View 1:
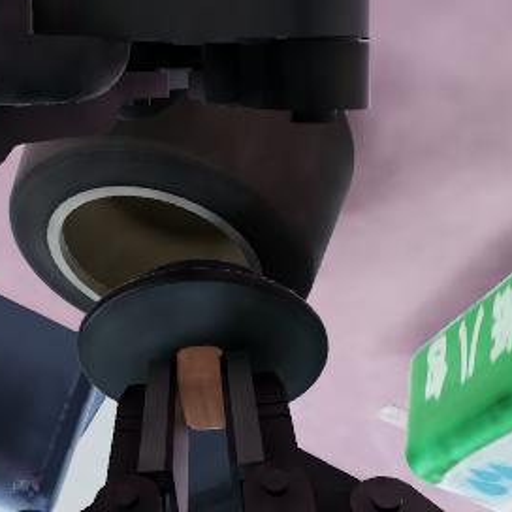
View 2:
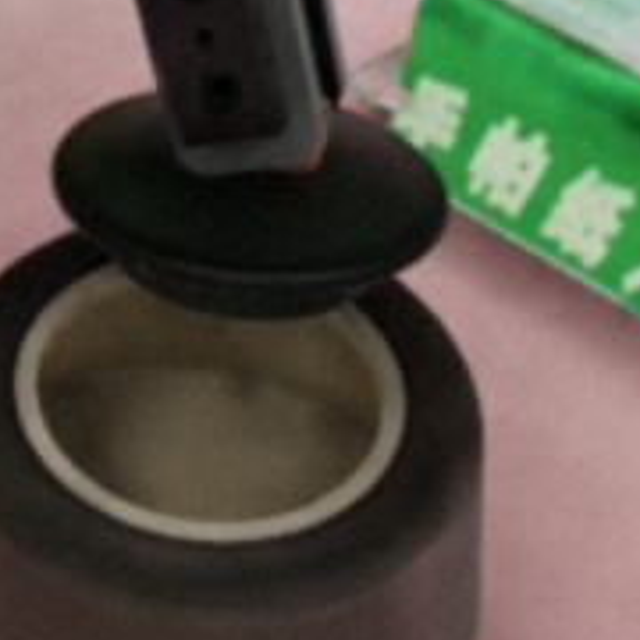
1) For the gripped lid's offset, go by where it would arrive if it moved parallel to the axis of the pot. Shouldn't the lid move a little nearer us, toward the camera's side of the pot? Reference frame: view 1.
No
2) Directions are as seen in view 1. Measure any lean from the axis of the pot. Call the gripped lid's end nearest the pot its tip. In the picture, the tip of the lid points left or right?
left
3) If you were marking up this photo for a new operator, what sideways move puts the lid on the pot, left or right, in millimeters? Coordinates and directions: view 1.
Left, 15.9 mm
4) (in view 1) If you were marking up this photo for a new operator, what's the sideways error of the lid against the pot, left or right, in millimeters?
Right, 15.9 mm
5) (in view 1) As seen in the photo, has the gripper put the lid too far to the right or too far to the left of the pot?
It has put it too far to the right.
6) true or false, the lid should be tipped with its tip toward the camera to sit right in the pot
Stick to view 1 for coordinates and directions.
true
